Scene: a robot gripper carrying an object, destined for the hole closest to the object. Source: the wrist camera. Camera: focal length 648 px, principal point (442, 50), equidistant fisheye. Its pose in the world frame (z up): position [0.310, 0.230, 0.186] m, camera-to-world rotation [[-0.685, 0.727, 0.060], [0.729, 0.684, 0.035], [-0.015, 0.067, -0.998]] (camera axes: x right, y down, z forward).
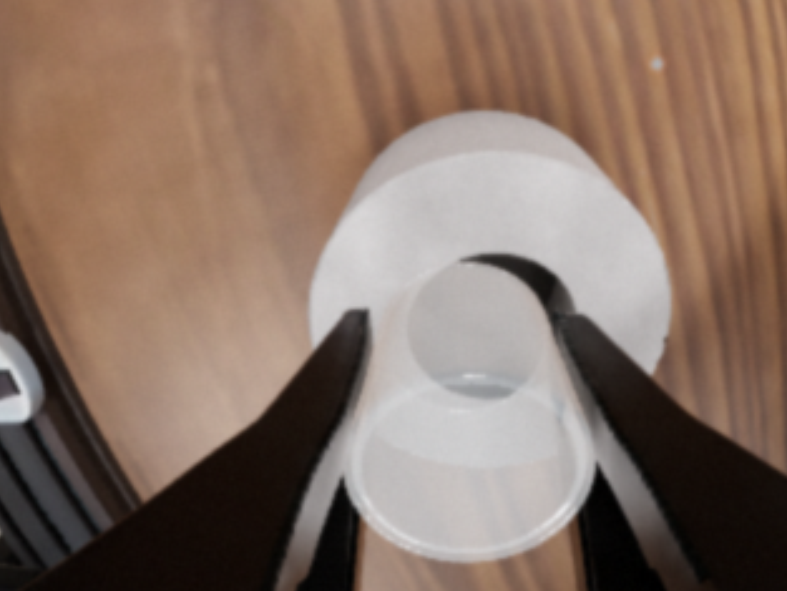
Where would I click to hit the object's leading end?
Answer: (464, 340)

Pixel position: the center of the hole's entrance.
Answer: (492, 330)

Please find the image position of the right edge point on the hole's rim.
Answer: (577, 321)

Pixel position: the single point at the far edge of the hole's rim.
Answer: (497, 398)

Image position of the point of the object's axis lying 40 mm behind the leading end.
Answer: (469, 470)

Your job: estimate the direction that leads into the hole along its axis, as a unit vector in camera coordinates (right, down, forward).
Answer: [0.02, -0.07, 1.00]

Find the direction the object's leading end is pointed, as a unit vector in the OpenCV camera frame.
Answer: [0.02, 0.03, 1.00]

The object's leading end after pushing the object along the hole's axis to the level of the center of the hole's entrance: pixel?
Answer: (464, 330)

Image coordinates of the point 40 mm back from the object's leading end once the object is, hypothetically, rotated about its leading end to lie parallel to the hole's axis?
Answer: (469, 494)

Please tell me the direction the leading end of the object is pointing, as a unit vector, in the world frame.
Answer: [0.07, 0.07, -1.00]

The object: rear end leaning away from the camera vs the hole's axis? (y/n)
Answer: No

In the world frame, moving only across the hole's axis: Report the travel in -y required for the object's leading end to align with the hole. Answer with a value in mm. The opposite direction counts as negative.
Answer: -3.7

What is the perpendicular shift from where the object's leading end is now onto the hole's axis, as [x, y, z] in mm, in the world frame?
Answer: [-3.5, 3.7, 0.0]

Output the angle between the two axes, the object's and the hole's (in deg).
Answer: 5.6°
